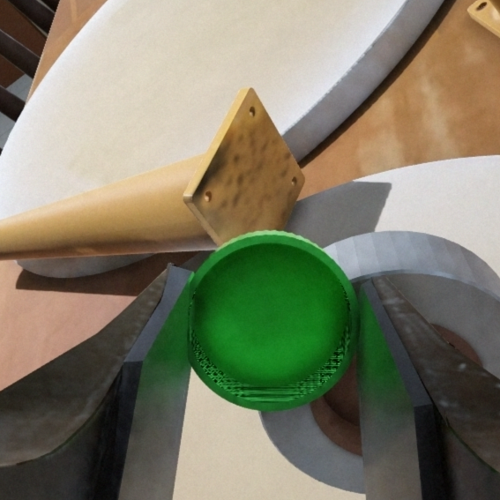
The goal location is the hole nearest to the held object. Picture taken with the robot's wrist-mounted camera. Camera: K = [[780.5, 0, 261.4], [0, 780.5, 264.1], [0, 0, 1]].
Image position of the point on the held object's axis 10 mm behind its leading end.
(269, 322)

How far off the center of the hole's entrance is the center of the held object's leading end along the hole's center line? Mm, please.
5.4 mm

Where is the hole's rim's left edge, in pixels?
(321, 403)

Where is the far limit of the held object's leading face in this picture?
(283, 389)

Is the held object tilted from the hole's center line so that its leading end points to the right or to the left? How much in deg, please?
4 deg left

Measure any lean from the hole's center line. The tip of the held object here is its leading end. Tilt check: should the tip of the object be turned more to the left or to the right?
right

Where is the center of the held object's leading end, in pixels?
(269, 311)

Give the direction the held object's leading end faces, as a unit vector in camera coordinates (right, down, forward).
[-0.01, -0.15, 0.99]

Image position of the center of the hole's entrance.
(397, 393)

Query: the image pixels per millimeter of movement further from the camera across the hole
3.6

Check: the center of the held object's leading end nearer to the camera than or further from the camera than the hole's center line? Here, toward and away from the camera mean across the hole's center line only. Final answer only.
Nearer

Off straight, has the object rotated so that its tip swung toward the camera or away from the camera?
Away from the camera

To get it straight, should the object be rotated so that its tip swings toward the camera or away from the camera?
Toward the camera

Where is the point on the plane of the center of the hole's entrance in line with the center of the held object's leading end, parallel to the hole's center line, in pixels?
(268, 297)
